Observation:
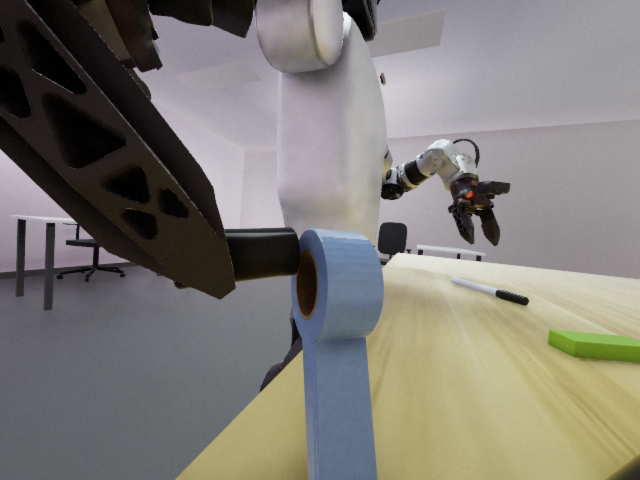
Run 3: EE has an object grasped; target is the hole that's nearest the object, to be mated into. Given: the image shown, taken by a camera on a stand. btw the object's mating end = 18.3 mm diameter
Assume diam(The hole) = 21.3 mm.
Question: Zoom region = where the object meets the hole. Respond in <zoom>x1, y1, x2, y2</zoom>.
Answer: <zoom>180, 180, 360, 360</zoom>
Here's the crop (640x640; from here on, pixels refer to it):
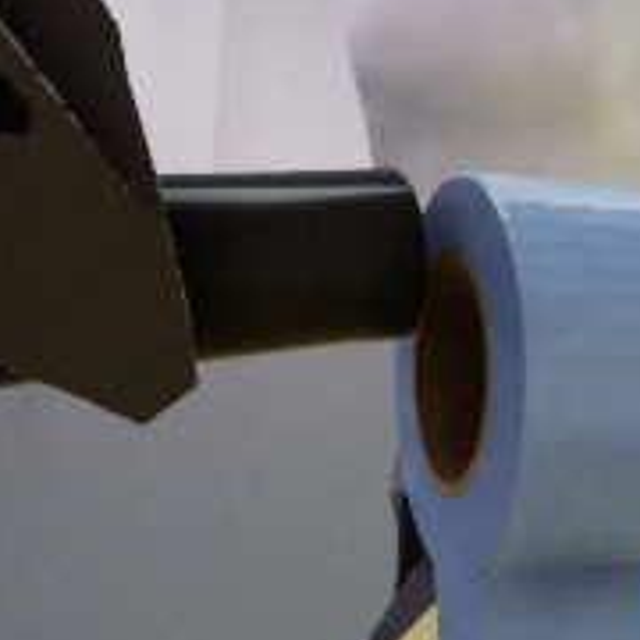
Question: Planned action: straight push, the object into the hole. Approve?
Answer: Not yet. Tilt the object's back end 7° up in the image, pivoting on its leading end. Shift the object 12 mm down in the image and 8 mm toward the camera. Then push it straight in.
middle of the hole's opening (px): (446, 368)
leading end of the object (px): (401, 252)
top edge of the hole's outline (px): (449, 259)
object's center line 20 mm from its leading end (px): (204, 267)
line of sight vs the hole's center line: 71°
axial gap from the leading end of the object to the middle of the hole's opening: 3 mm
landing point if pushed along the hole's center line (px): (424, 253)
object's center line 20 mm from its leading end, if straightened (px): (204, 243)
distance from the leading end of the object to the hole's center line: 14 mm
